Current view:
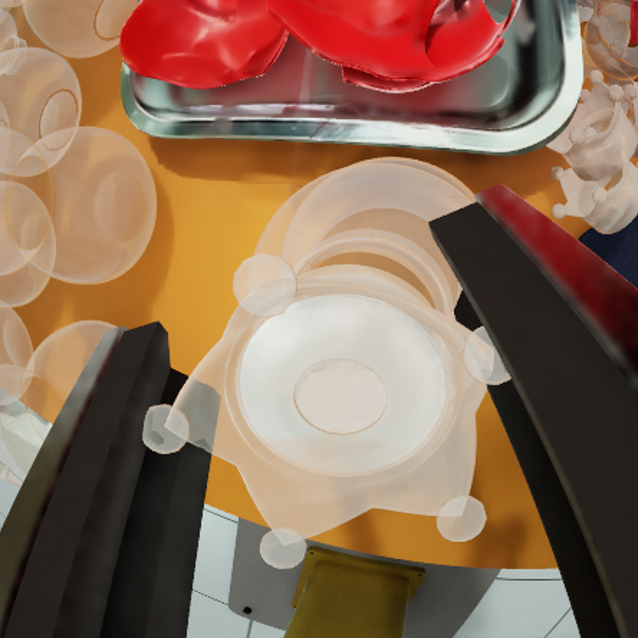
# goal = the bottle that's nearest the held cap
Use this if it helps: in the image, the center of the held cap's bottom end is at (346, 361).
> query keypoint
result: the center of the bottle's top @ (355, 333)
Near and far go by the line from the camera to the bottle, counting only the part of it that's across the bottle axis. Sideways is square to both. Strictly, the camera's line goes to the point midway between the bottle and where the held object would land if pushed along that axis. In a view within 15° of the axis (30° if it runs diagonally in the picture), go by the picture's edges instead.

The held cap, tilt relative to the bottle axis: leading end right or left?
Left

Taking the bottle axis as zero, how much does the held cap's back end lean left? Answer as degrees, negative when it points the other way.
-7.7

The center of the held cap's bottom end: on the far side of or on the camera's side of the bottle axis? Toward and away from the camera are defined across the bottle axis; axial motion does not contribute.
Far side

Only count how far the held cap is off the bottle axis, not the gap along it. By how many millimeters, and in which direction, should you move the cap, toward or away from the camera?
4.6 mm toward the camera

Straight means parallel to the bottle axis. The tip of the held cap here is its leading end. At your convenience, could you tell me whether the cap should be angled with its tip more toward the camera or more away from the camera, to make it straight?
Away

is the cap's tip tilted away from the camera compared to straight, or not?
no

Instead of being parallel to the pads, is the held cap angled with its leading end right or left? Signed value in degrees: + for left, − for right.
-1.7

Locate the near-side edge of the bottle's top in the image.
(397, 250)

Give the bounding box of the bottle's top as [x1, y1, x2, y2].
[269, 242, 448, 415]

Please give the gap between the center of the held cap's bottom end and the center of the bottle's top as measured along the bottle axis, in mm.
3.6

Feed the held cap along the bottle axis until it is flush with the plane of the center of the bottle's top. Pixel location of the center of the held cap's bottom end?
(349, 355)

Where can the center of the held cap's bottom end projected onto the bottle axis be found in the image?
(353, 339)

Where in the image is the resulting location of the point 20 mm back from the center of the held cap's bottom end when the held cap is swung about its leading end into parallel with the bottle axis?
(323, 405)

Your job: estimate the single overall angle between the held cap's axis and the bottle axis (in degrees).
8.0
